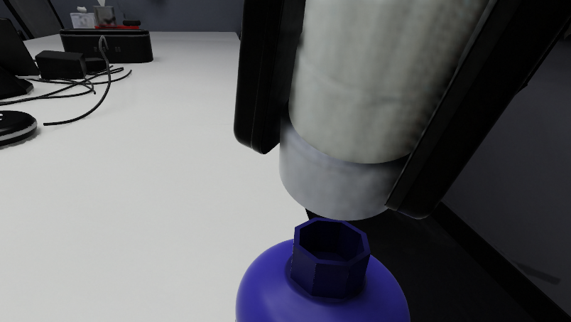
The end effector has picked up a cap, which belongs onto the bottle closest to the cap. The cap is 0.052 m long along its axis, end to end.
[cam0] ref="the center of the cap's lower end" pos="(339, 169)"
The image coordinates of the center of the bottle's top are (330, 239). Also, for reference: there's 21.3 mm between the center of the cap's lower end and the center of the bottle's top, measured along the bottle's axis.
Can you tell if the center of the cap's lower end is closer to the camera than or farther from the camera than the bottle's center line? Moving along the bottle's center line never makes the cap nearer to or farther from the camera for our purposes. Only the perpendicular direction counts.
Closer
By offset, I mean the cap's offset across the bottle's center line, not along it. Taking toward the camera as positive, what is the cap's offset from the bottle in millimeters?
3.9 mm
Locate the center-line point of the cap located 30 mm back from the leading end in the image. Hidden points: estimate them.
(385, 17)
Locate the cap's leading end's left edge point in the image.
(280, 157)
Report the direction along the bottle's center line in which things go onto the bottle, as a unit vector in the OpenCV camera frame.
[-0.02, 0.84, 0.54]
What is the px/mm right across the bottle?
4.1
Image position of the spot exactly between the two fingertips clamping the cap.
(338, 156)
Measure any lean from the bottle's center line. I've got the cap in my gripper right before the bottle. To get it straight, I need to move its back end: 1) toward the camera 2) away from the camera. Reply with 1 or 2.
2
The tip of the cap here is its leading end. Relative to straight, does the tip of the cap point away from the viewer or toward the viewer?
away
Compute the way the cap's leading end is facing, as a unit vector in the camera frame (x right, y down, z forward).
[0.01, 0.54, 0.84]
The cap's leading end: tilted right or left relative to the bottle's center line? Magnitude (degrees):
Left, 5°
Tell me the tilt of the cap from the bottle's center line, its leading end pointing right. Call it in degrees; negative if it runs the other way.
-5
